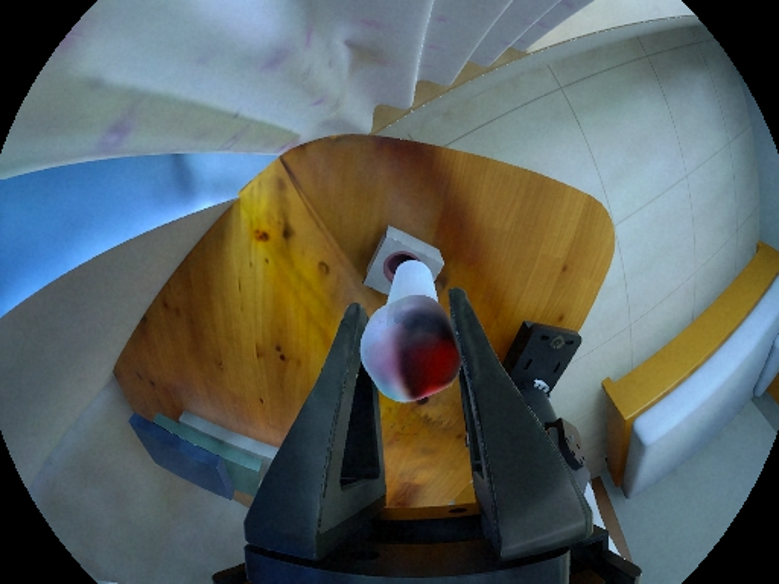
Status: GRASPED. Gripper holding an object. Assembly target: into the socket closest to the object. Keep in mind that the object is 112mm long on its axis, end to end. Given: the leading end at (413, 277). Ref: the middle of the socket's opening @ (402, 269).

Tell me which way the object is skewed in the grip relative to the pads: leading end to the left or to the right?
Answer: left
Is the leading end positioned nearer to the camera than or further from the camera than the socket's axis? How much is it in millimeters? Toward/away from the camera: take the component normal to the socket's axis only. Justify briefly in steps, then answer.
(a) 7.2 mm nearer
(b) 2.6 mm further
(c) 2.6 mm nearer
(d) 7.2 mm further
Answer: Leading end at (413, 277), socket at (402, 269)
Gap along the axis ≈ 33.9 mm
Pushed straight in, it lands at (411, 260)
Its miss has a component of 8.8 px nearer to the camera
Scale that way ≈ 1.22 px/mm
Offset = 8.8 / 1.22 = 7.2 mm
Answer: a
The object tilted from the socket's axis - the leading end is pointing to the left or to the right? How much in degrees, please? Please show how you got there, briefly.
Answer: Leading end at (413, 277)
50 mm back along its center line: (414, 302)
If it were straight, that would be at (417, 318)
The difference has a component of 2.6 px to the left
At about 2.04 px/mm, that's 2.6 / 2.04 = 1.3 mm
Its tail end leans asin(1.3 / 50) = 1° that way, so its leading end points to the right
Answer: right, 1°
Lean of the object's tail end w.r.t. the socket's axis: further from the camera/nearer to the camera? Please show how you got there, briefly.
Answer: If it were straight, the object would be seen about 24° from end-on
It's seen about 14° from end-on
Its tail end leans 24 - 14 = 10° nearer to the camera, so its leading end points further from the camera
Answer: nearer
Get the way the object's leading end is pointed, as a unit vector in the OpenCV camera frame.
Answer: [0.08, -0.29, 0.96]
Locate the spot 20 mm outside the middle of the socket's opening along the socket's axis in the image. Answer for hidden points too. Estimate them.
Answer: (403, 279)
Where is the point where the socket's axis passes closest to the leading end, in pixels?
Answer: (403, 288)
